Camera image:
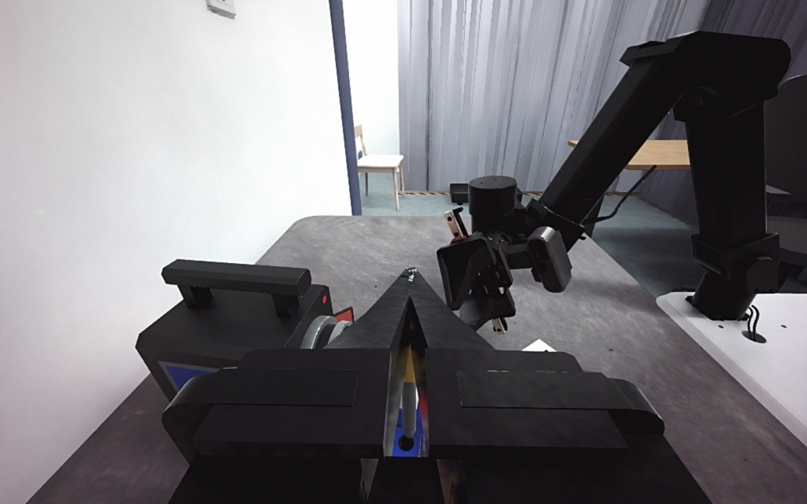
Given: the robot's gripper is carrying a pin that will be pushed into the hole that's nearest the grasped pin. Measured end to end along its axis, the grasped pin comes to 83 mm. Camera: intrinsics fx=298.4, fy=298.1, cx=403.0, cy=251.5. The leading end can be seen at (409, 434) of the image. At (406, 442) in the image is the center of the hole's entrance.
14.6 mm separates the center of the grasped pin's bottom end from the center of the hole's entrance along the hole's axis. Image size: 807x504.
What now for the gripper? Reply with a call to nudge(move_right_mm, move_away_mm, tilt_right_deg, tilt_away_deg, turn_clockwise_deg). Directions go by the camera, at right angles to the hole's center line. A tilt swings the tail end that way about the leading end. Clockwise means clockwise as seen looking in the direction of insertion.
nudge(-1.8, 3.7, 0, 0, 0)
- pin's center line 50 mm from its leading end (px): (409, 370)
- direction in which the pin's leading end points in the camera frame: [0.01, 0.88, 0.48]
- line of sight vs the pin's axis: 30°
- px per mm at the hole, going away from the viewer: 1.8
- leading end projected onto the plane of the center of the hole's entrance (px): (409, 449)
